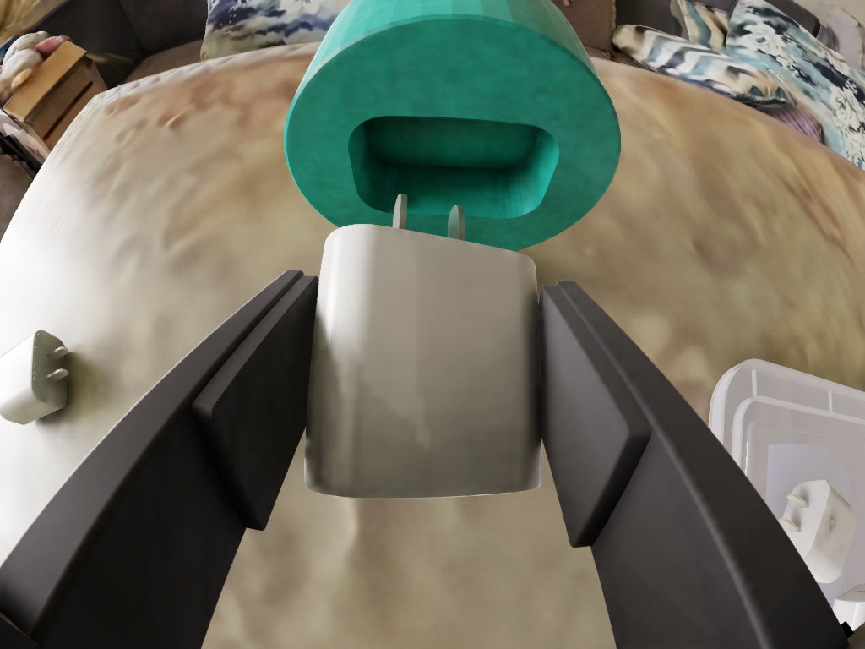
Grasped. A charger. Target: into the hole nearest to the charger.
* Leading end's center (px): [429, 201]
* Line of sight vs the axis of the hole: 45.6 degrees
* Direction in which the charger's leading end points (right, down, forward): [0.03, -0.96, 0.26]
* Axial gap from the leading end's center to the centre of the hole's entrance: 9.3 mm
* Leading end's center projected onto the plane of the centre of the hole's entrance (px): [430, 172]
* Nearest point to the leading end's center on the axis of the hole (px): [452, 202]

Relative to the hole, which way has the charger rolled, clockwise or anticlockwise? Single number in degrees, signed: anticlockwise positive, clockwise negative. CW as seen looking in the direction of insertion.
-17.8

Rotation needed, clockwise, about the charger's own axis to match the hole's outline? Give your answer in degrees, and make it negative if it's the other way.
-17.8

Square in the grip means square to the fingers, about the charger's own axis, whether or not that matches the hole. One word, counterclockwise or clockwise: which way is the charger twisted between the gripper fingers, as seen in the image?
clockwise

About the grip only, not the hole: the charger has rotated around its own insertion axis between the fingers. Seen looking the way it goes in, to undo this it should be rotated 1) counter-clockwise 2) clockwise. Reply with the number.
1

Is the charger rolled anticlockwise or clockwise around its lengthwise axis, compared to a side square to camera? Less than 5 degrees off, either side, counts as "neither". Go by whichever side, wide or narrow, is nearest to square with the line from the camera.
Clockwise

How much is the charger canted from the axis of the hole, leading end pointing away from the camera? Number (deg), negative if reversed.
-6.5

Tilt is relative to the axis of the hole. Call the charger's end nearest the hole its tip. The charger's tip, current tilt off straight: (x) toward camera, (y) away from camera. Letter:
x
